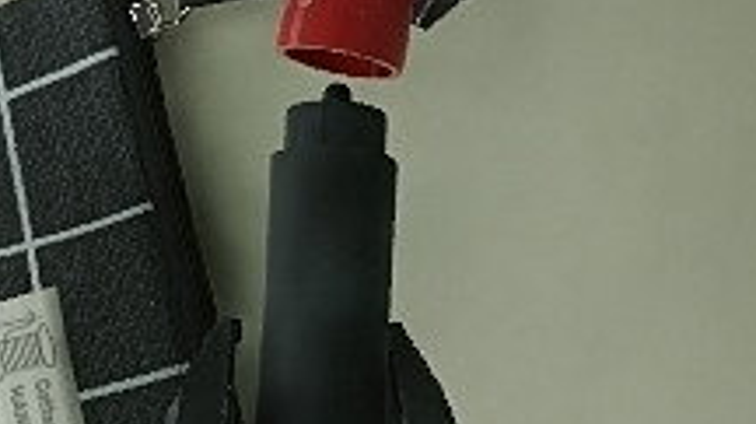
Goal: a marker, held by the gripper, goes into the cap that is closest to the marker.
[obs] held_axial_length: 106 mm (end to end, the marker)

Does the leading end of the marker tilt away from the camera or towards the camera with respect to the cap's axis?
Away
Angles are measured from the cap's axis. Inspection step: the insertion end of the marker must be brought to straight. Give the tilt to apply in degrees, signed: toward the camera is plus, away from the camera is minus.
10°
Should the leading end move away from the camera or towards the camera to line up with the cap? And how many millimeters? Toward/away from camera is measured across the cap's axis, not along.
Can't tell exactly from this view: somewhere between 8 mm towards and 4 mm away. I'd look again from closer, or from another side.
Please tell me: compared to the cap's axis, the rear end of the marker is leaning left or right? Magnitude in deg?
Right, 8°
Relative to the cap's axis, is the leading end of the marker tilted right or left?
Left
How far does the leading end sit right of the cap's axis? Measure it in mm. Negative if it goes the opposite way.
+1
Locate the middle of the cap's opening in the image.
[338, 63]
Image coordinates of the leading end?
[338, 82]
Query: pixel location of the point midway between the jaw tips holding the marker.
[322, 319]
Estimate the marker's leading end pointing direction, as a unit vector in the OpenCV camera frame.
[0.05, -0.99, 0.14]
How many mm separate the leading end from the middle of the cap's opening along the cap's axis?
3 mm
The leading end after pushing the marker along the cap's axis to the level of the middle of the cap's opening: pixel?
[341, 64]
